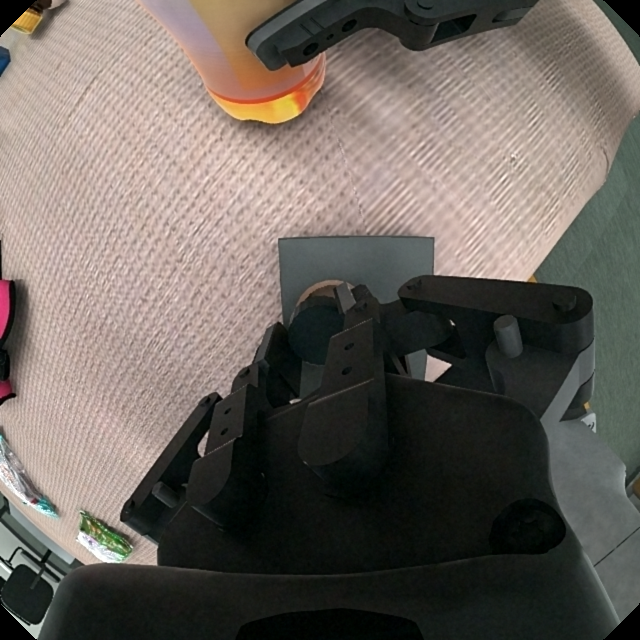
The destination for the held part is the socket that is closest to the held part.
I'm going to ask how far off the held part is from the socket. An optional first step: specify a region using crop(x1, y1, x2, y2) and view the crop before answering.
crop(240, 210, 410, 380)
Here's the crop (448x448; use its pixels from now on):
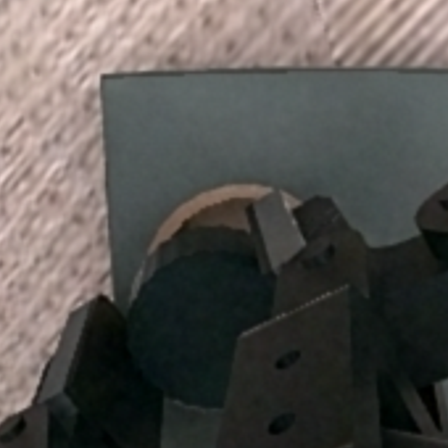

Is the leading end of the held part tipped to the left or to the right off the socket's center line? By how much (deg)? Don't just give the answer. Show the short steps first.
Leading end at (214, 304)
10 mm back along its center line: (214, 325)
If it were straight, that would be at (214, 321)
The difference has a component of 0.8 px to the left
At about 5.64 px/mm, that's 0.8 / 5.64 = 0.1 mm
Its tail end leans asin(0.1 / 10) = 1° that way, so its leading end points to the right
Final answer: right, 1°

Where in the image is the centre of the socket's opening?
(243, 284)

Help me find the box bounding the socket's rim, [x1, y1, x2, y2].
[156, 198, 330, 365]

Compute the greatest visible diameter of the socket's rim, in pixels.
175 px

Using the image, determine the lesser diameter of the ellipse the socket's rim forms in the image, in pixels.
167 px

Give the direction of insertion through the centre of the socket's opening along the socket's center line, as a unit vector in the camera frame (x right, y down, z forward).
[-0.01, -0.29, 0.96]

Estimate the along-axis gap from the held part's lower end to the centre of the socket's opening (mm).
12.0 mm

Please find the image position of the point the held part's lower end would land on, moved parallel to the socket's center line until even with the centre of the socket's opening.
(213, 286)
